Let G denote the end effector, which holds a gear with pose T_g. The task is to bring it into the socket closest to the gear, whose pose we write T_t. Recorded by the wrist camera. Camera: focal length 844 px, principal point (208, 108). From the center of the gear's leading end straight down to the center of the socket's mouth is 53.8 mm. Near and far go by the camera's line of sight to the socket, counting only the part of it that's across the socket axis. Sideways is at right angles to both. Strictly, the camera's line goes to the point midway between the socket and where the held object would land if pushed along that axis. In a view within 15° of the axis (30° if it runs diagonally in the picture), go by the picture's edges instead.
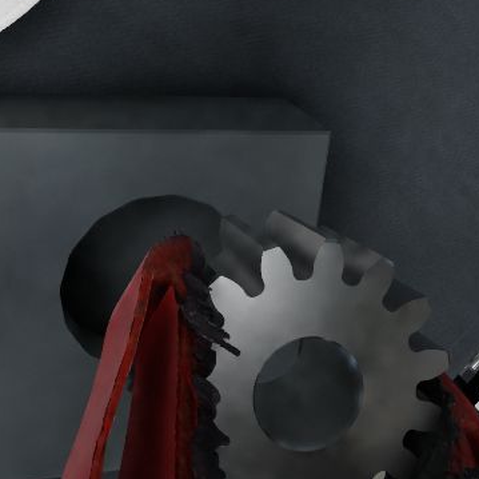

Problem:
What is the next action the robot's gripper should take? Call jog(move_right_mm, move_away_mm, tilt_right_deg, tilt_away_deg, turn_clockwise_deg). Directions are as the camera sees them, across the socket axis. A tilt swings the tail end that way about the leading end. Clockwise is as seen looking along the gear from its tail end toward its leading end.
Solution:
jog(-11.5, 13.9, -2, 15, 0)
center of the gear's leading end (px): (259, 337)
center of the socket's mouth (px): (156, 284)
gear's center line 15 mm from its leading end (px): (286, 368)
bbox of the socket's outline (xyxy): [60, 194, 247, 369]
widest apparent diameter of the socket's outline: 194 px
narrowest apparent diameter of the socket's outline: 165 px
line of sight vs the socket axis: 32°
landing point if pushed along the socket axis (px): (172, 211)
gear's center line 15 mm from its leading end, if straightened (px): (295, 389)
